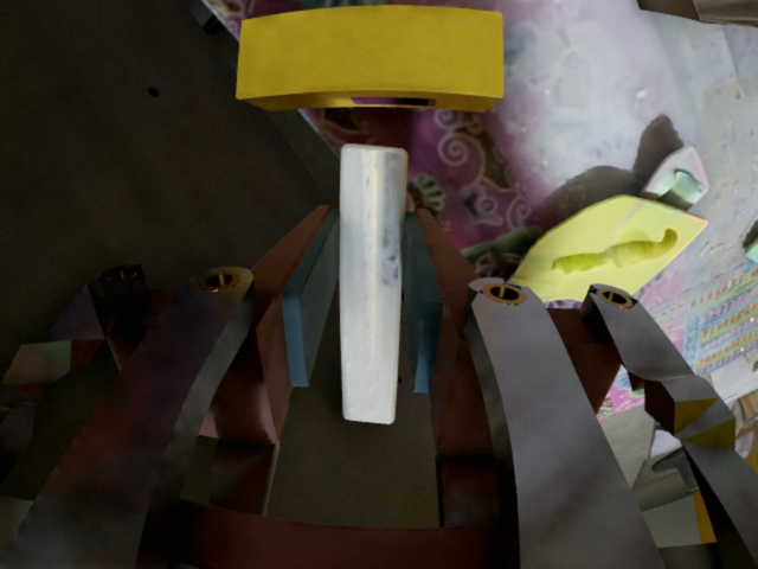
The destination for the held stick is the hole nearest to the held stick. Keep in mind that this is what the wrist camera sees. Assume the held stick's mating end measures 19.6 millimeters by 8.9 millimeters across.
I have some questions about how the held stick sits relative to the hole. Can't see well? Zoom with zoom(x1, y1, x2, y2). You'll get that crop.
zoom(200, 40, 530, 370)
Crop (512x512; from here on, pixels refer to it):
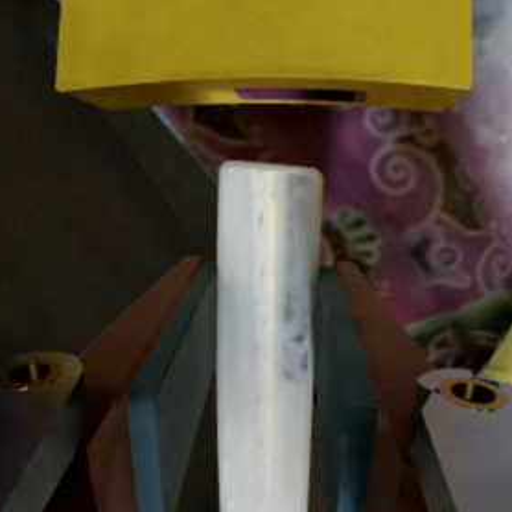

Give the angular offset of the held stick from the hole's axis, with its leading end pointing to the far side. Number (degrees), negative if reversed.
0

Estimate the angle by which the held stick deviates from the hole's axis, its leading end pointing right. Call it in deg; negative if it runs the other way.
0

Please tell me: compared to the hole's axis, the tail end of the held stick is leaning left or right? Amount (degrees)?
0°

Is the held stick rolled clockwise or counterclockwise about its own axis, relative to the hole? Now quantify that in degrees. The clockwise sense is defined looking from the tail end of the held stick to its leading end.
Clockwise, 4°

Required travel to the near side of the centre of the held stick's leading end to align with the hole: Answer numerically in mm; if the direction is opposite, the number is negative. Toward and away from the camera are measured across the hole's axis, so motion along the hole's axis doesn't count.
-4.7

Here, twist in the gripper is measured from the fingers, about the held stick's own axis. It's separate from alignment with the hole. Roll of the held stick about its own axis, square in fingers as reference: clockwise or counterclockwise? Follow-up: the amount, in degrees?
Counterclockwise, 1°
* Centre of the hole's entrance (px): x=301, y=94
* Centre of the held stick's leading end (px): x=270, y=162
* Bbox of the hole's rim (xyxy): [244, 89, 355, 101]
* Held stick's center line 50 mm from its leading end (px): x=262, y=407
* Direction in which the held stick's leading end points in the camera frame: [0.04, -0.95, -0.30]
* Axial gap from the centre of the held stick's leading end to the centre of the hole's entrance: 14.7 mm
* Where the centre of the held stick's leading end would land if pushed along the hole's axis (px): x=272, y=89
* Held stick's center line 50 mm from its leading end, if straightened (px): x=264, y=407
